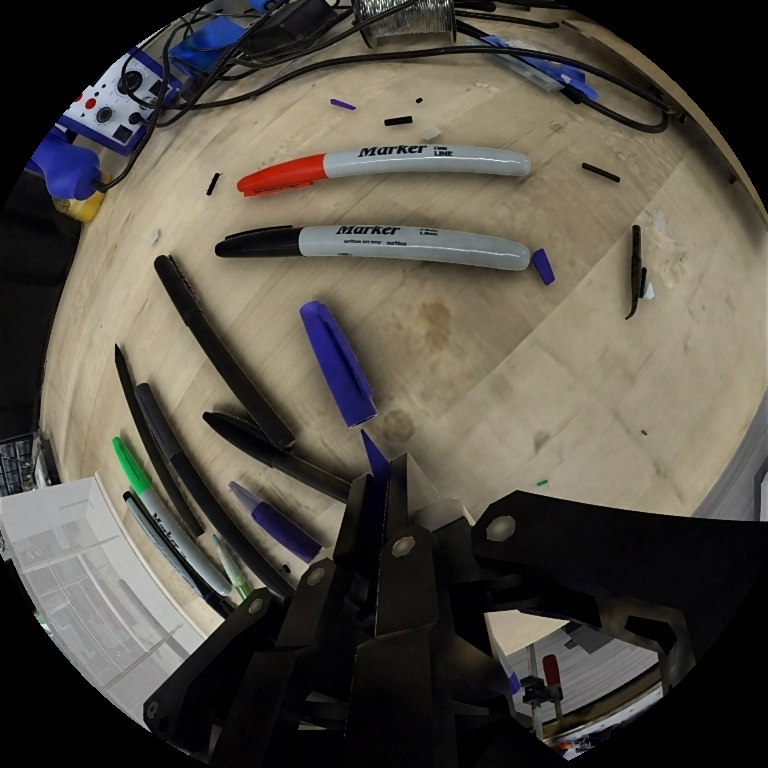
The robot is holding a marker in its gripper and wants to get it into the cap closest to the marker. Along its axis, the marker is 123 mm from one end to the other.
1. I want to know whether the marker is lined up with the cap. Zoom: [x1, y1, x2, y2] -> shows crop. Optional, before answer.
[290, 400, 390, 500]
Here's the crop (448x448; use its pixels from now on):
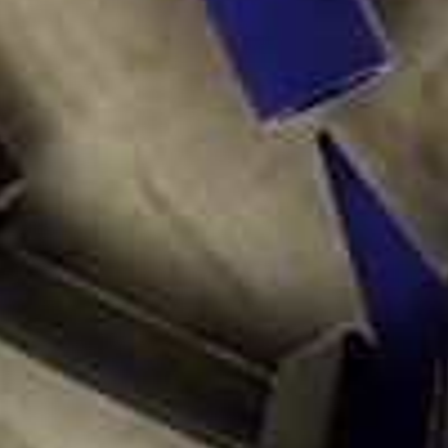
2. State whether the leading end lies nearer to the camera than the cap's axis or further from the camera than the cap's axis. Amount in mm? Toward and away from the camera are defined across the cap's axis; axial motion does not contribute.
Unclear from this view: somewhere between 17.0 mm nearer and 4.0 mm further. A closer look or another angle would help.
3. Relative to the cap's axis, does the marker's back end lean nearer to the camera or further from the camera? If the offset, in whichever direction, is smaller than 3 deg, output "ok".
nearer
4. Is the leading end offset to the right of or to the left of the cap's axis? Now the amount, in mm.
left, 1.8 mm
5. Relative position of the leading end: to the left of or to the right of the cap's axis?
left
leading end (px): [320, 132]
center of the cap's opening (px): [328, 95]
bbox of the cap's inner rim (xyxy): [274, 68, 382, 121]
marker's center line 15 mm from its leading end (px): [407, 302]
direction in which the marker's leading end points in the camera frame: [-0.46, -0.82, 0.35]
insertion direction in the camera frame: [-0.45, -0.88, 0.15]
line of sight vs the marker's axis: 75.7 deg
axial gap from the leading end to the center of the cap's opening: 2.3 mm
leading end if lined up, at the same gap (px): [340, 121]
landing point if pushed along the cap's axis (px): [307, 106]
